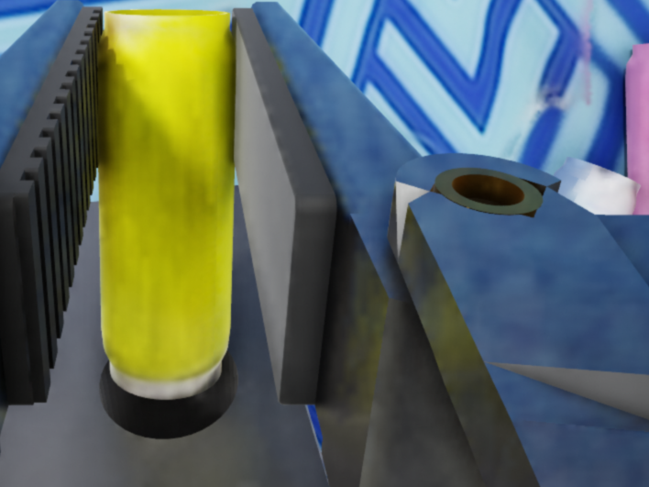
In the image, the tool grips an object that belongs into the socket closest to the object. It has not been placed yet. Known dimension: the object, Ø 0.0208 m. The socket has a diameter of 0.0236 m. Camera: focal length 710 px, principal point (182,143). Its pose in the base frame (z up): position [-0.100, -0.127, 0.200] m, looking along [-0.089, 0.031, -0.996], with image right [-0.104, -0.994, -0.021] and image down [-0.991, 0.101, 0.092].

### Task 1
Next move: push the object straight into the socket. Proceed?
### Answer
Not yet. Tilt the object's tail end 7° to the left and 16° toward the viewer, pivoting on its leading end. Shift the object 2.0 mm away from the viewer. Then push it straight in.
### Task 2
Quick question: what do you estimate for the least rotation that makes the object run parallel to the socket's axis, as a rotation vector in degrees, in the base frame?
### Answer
[-3, -16, 4]
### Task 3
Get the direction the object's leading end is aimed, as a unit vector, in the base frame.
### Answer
[-0.98, 0.11, -0.14]
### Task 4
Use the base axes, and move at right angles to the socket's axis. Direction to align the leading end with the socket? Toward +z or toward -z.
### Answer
-z
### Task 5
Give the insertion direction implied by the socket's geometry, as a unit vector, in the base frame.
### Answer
[-0.91, 0.03, -0.42]
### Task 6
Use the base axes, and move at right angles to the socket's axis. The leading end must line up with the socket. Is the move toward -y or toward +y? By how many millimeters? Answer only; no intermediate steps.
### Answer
0.0 mm
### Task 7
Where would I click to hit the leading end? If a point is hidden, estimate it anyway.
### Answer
(165,367)
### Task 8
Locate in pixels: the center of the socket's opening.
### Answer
(168,379)
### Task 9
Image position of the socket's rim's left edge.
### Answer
(98,389)
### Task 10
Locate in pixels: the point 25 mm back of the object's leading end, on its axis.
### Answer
(166,222)
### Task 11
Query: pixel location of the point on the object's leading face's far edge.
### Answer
(160,339)
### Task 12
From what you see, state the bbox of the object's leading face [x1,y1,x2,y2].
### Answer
[109, 339, 221, 399]
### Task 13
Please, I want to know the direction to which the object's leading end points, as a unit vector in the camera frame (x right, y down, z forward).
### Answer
[-0.01, 0.97, 0.23]
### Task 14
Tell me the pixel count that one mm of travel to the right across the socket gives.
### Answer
5.9
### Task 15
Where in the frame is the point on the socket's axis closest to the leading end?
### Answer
(166,358)
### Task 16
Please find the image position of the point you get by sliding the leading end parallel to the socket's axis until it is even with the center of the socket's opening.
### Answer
(168,388)
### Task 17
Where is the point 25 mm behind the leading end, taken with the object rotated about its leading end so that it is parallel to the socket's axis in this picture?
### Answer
(150,246)
